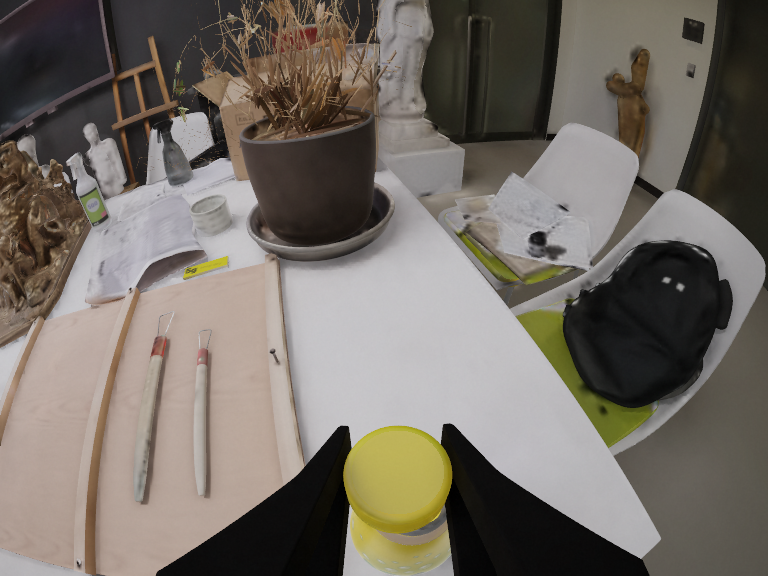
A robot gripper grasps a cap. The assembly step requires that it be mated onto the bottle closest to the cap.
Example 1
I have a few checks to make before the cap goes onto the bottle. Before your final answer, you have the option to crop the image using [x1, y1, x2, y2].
[270, 356, 490, 576]
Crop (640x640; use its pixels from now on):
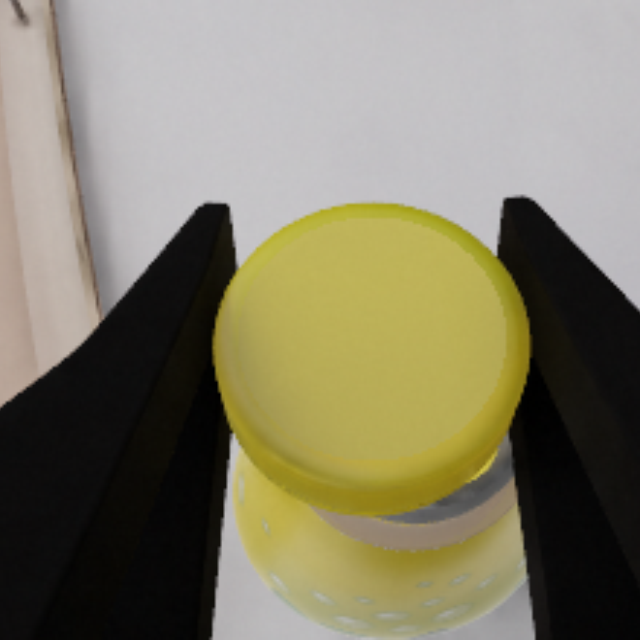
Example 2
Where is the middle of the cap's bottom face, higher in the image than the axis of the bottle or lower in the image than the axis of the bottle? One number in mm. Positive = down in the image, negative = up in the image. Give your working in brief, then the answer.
Bottom at x=369, y=381, bottle at x=420, y=402
Gap along the axis ≈ 2.4 mm
Pushed straight on, it lands at x=369, y=386
Its miss has a component of 17.5 px up in the image
Scale that way ≈ 8.43 px/mm
Offset = 17.5 / 8.43 = 2.1 mm
=> -2.1
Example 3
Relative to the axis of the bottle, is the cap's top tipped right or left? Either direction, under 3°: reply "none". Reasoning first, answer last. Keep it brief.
Bottom at x=369, y=381
10 mm back along its center line: x=371, y=357
If it were straight, that would be at x=370, y=359
The difference has a component of 0.5 px right
At about 10.18 px/mm, that's 0.5 / 10.18 = 0.0 mm
Its top leans asin(0.0 / 10) = 0° that way
=> none
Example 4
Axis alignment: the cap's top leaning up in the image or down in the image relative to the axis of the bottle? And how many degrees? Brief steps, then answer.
Bottom at x=369, y=381
10 mm back along its center line: x=371, y=357
If it were straight, that would be at x=370, y=359
The difference has a component of 2.3 px up in the image
At about 9.33 px/mm, that's 2.3 / 9.33 = 0.2 mm
Its top leans asin(0.2 / 10) = 1° that way, so its bottom points down in the image
=> 1° up
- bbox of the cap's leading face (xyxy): [225, 254, 514, 517]
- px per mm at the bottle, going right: 9.2
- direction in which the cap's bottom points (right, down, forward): [0.02, 0.75, 0.66]
